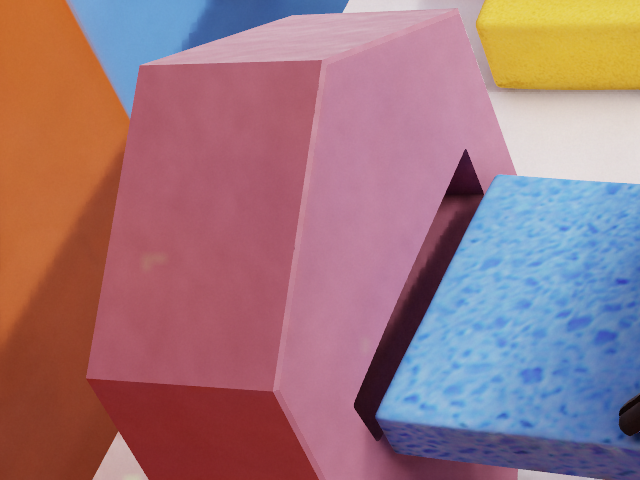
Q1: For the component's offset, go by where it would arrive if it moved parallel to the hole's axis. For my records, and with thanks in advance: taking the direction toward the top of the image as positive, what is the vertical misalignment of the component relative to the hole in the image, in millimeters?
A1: -3.9 mm
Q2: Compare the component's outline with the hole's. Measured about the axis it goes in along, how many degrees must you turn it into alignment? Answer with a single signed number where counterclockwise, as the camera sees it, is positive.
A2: +2 degrees
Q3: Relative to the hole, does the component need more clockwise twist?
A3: No.
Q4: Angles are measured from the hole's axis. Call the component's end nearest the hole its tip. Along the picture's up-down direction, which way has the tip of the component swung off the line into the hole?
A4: Upward
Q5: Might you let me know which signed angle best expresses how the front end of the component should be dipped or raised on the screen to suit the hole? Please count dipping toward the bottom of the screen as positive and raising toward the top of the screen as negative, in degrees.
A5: +3°
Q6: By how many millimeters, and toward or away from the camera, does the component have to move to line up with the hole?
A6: 5.6 mm toward the camera.
